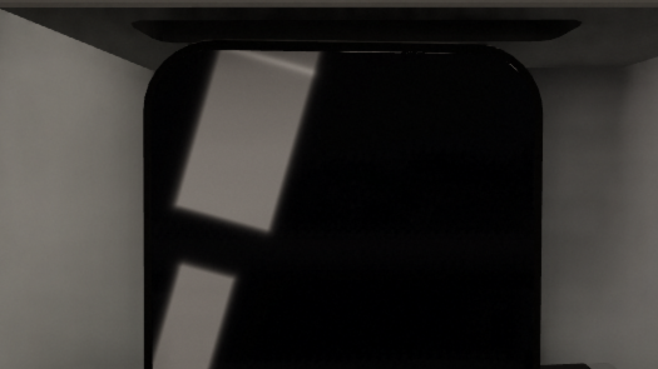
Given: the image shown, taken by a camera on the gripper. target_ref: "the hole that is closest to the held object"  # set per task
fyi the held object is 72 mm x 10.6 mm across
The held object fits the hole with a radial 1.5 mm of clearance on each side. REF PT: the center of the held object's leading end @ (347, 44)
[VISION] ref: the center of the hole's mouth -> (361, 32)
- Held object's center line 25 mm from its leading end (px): (346, 177)
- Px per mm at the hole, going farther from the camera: 1.6
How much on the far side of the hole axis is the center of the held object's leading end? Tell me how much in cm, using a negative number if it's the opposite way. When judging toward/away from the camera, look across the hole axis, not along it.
0.46
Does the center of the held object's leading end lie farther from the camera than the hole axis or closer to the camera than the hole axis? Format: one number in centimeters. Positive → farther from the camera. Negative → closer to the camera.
0.46
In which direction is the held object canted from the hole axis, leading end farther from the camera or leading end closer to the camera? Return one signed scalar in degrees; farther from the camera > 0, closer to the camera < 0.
0
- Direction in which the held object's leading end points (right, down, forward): [0.00, -1.00, -0.01]
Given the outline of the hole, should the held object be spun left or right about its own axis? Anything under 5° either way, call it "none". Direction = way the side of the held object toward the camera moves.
none
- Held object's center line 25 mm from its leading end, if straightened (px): (349, 177)
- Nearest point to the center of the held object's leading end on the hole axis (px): (361, 37)
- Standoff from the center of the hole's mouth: 0.10 cm
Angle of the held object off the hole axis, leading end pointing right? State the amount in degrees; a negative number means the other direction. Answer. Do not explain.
1
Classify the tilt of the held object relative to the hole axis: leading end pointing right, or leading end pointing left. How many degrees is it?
1° right
